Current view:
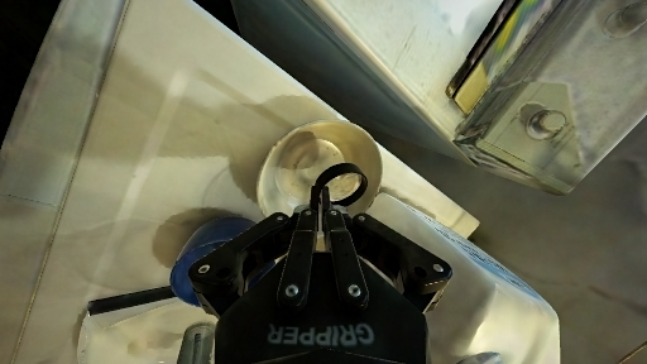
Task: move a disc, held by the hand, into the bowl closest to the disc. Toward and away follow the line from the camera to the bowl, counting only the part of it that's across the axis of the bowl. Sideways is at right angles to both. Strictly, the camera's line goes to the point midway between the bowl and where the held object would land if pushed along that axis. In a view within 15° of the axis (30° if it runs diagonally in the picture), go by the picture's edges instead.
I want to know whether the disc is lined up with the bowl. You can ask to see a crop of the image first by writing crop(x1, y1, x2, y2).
crop(180, 0, 460, 280)
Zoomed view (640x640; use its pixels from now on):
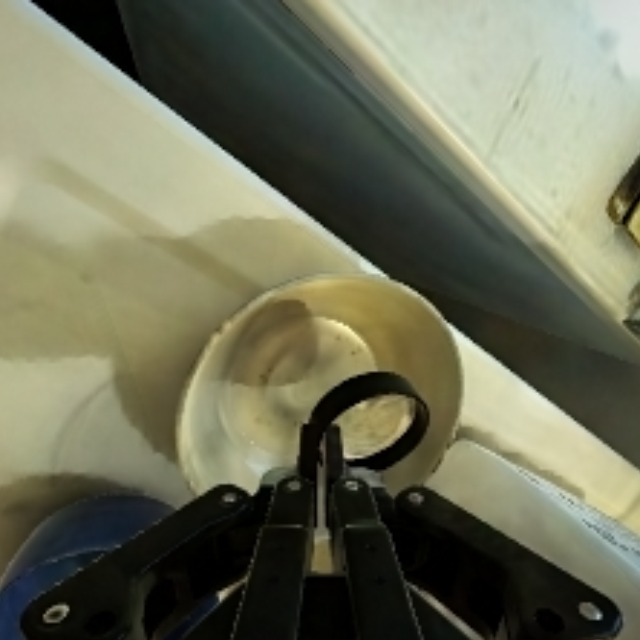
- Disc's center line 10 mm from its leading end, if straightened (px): [372, 427]
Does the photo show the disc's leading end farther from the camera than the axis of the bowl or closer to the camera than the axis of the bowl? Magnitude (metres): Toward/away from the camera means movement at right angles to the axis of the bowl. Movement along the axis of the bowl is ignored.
0.0068 m closer
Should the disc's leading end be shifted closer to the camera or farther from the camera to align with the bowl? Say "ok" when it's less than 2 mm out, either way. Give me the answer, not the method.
Farther
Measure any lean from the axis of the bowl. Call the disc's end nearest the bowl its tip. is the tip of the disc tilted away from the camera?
no
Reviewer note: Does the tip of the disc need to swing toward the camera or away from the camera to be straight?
The tip needs to swing 14° away from the camera.
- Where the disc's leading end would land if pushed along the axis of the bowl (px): [348, 400]
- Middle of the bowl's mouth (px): [334, 428]
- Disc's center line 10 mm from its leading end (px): [371, 433]
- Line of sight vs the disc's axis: 50°
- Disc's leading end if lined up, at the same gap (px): [347, 445]
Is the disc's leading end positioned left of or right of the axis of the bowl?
Right
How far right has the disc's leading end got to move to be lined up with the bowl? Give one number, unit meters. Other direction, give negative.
-0.0131
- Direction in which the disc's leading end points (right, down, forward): [-0.30, -0.68, 0.67]
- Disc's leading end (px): [362, 416]
